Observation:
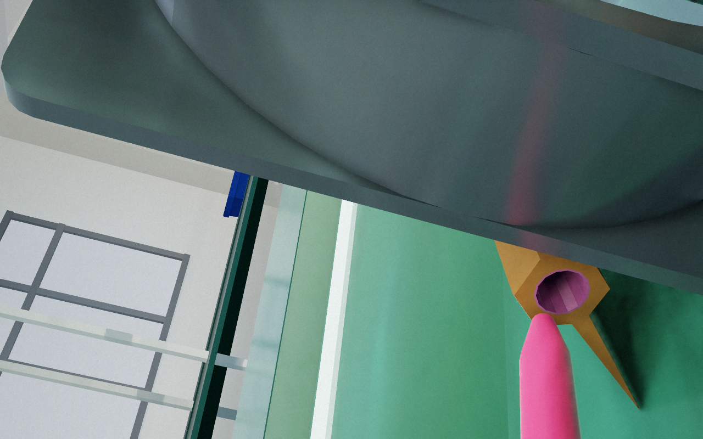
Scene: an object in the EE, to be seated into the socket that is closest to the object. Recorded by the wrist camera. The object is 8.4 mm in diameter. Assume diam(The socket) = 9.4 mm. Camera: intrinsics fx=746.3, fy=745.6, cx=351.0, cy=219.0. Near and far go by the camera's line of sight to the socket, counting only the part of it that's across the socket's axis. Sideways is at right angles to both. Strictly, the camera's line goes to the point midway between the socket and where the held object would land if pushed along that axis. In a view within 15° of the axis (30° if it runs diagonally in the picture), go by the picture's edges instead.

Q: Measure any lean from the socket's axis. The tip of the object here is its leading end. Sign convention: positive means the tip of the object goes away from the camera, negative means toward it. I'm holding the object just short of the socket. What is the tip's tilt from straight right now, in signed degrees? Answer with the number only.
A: 9

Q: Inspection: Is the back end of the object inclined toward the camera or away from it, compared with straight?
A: The back end is inclined 9° toward the camera.

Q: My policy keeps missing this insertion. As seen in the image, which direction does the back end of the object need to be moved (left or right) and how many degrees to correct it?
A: Right, 9 degrees

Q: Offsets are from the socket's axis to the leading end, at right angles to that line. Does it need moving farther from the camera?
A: No.

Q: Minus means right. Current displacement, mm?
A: 5.2 mm

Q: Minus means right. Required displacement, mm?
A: -5.2 mm

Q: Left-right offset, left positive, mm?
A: 5.2 mm
